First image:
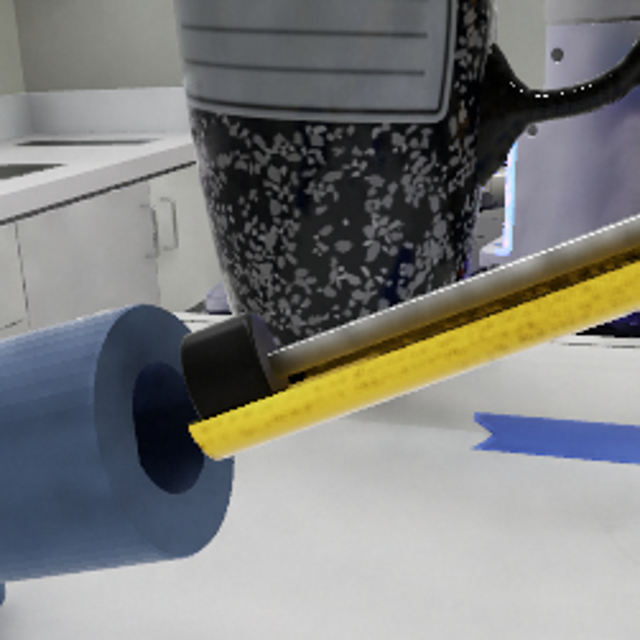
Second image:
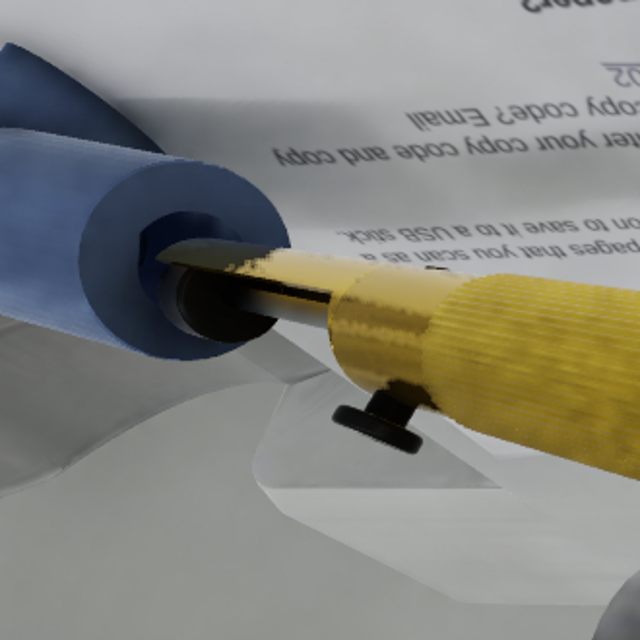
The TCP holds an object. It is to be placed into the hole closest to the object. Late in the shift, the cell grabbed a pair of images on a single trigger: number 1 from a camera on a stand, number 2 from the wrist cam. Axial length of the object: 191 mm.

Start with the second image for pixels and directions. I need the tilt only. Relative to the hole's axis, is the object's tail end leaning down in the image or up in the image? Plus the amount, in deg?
up, 1 degree
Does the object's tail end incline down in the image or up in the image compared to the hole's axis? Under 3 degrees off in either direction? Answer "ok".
ok
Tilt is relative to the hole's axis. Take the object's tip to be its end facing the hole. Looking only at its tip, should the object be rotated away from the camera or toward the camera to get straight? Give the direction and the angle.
Toward the camera, 16°
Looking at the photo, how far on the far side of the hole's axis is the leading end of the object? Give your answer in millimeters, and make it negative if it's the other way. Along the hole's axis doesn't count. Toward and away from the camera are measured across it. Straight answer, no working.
-0.3
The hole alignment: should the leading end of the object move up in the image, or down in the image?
up
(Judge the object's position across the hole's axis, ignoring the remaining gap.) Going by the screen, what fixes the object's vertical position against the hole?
Bring it higher
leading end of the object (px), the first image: [198, 401]
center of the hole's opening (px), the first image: [171, 428]
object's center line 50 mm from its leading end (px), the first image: [557, 268]
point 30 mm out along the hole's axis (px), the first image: [368, 389]
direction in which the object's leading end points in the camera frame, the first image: [-0.92, 0.34, 0.21]
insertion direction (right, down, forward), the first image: [-0.88, 0.19, 0.43]
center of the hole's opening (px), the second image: [195, 263]
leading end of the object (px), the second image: [211, 286]
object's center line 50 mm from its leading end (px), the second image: [341, 314]
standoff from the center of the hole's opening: 6.2 mm
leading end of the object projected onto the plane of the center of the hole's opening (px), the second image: [188, 281]
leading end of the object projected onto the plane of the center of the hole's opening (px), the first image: [160, 409]
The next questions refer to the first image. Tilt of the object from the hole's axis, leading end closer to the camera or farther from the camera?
closer
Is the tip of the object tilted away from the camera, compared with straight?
No
